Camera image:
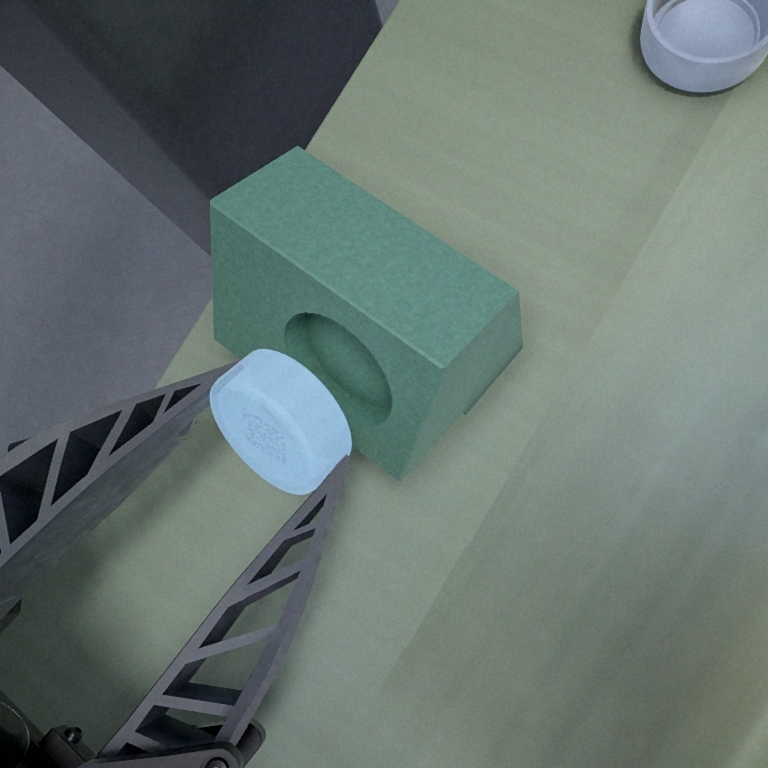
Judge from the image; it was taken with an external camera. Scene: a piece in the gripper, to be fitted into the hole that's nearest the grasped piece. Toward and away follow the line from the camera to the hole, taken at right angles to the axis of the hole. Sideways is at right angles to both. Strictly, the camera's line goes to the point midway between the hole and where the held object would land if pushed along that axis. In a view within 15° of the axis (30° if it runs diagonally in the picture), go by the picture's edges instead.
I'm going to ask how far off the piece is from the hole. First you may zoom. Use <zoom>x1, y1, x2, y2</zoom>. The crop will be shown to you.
<zoom>240, 270, 480, 510</zoom>
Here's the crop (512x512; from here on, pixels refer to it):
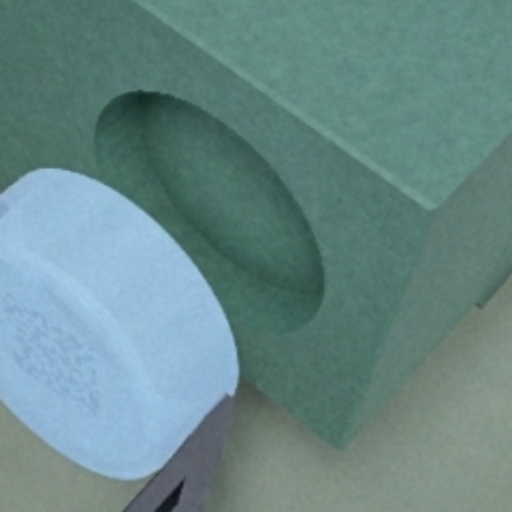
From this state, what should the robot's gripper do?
It's lined up and straight, so push it straight in.
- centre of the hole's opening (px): (205, 216)
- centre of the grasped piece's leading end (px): (122, 293)
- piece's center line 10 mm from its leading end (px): (57, 350)
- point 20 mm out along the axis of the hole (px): (84, 326)
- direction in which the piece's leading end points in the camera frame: [0.61, -0.57, 0.55]
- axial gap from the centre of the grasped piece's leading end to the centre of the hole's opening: 14 mm
